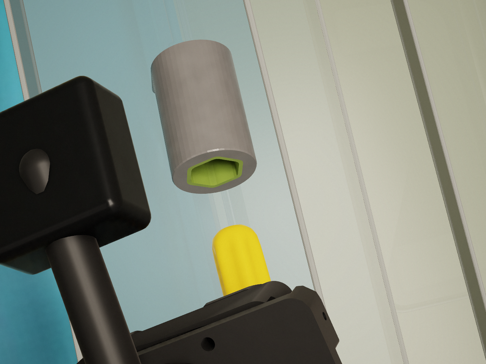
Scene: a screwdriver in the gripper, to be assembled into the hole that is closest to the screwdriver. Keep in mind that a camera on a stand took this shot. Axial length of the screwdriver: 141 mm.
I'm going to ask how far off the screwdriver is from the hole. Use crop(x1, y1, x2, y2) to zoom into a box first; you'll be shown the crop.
crop(180, 130, 350, 300)
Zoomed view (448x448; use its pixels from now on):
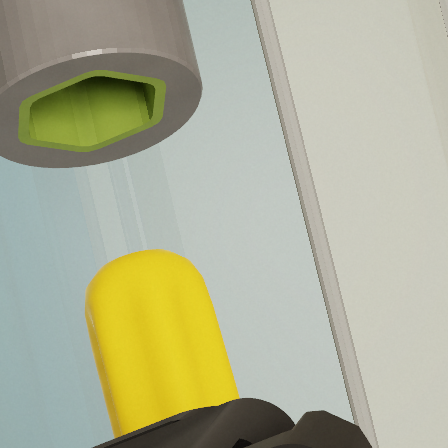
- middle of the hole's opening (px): (91, 111)
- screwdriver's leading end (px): (134, 260)
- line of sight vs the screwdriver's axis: 69.7°
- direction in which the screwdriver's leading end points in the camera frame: [-0.25, -0.89, 0.38]
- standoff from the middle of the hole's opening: 25.0 mm
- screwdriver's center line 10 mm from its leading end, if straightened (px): (148, 325)
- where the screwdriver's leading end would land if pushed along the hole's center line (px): (100, 105)

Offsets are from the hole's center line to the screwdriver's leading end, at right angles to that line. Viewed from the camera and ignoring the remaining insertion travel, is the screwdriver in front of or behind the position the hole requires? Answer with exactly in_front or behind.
in_front

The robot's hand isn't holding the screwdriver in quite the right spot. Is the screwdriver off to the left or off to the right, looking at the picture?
It's off to the right.

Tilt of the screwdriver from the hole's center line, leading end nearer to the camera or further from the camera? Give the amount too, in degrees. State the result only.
6.1° nearer

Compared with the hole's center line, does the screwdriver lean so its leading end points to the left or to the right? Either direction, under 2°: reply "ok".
left

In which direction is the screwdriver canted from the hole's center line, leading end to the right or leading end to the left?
left
